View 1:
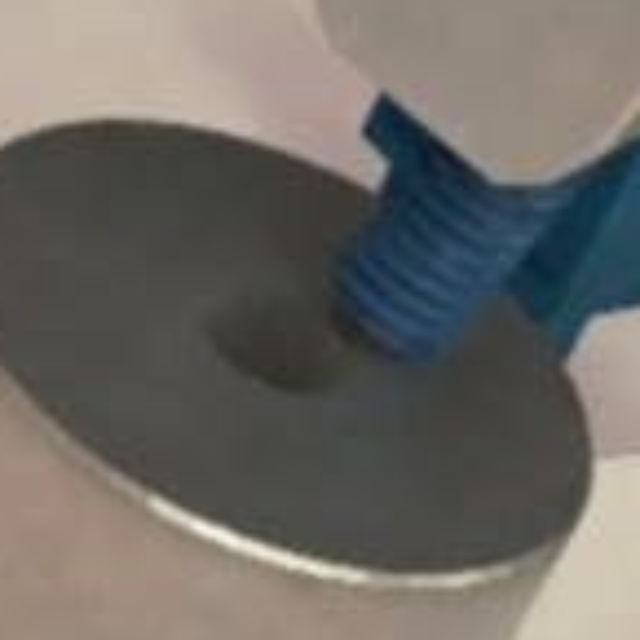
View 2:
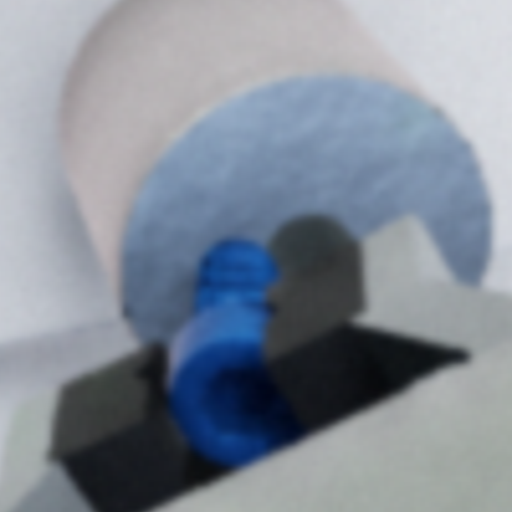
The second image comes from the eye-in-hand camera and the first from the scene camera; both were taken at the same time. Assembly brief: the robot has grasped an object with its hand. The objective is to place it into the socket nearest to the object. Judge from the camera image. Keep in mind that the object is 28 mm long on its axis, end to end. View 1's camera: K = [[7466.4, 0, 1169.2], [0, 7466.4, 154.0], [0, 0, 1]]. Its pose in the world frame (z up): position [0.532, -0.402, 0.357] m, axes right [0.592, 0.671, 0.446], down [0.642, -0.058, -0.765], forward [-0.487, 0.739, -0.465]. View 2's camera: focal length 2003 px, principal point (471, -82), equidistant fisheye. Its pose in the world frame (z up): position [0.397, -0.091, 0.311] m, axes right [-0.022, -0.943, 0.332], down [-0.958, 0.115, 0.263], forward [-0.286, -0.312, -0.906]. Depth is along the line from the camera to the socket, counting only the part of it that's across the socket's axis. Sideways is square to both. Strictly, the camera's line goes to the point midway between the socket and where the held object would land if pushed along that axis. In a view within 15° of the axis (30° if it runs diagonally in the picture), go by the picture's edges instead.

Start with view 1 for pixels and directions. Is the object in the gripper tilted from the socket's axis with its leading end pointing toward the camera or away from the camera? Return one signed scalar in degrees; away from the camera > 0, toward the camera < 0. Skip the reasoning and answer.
-8

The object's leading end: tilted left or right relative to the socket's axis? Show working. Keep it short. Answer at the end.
Leading end at (384, 311)
10 mm back along its center line: (489, 180)
If it were straight, that would be at (456, 173)
The difference has a component of 32.4 px right
At about 18.27 px/mm, that's 32.4 / 18.27 = 1.8 mm
Its back end leans asin(1.8 / 10) = 10° that way, so its leading end points left
Answer: left

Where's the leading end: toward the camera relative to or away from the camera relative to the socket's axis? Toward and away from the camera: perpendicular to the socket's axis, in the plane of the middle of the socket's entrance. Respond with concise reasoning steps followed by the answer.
View 1: leading end at (384, 311), socket at (275, 341)
View 2: leading end at (238, 275), socket at (310, 255)
Let g be the gap along the axis, d the offset away from view 1's camera, and s the offset to the right in view 1
s ≈ 4.5 mm
In view 1 it looks 4.2 mm out along the axis: 0.85 g + 0.53 d = 4.2
In view 2 it looks -7.0 mm across the axis (right is positive): -0.97 d - 0.23 s = -7.0
Solving: g = 1.1 mm, d = 6.1 mm
Answer: away

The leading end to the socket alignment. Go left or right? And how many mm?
left, 4.5 mm
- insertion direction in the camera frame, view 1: [-0.45, 0.76, 0.46]
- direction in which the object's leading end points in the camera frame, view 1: [-0.61, 0.72, 0.32]
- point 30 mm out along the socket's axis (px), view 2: (402, 398)
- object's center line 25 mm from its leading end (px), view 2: (241, 390)
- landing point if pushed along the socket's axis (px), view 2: (235, 270)
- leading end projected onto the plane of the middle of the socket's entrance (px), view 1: (375, 326)

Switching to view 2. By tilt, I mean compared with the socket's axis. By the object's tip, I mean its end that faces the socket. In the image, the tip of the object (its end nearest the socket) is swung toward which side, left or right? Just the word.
right

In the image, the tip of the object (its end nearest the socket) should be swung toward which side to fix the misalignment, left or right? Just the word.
left
